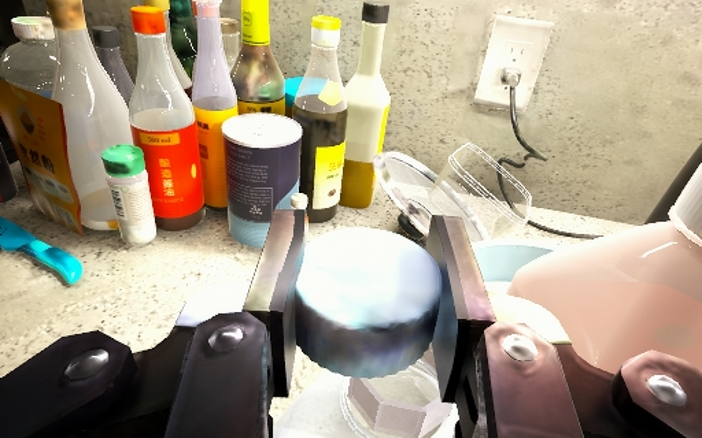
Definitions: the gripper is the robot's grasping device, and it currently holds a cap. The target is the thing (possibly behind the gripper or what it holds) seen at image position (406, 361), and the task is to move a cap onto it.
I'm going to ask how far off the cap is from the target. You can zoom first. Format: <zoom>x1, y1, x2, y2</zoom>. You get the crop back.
<zoom>170, 78, 530, 438</zoom>
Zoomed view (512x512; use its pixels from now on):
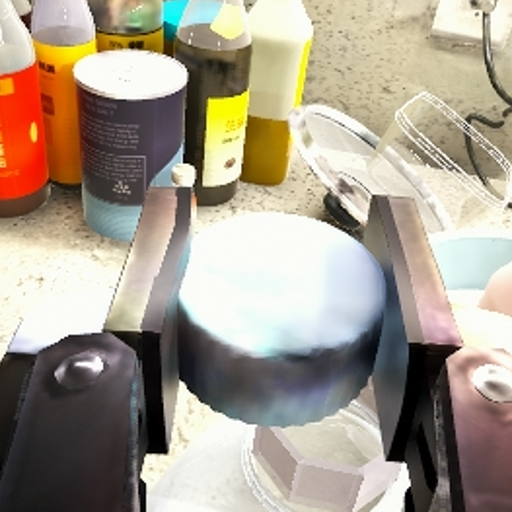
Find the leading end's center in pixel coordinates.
(272, 341)
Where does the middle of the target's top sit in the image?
(335, 403)
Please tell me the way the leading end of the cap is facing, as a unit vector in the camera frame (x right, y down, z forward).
[-0.05, 0.83, 0.56]
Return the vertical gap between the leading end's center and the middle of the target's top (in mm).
13 mm
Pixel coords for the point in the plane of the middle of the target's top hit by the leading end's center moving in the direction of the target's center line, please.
(263, 393)
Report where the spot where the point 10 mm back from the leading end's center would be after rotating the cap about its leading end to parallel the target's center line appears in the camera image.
(280, 294)
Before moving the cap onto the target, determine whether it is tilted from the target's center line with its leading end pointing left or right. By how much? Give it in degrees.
right, 3.1°
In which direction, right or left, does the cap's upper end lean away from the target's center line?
left
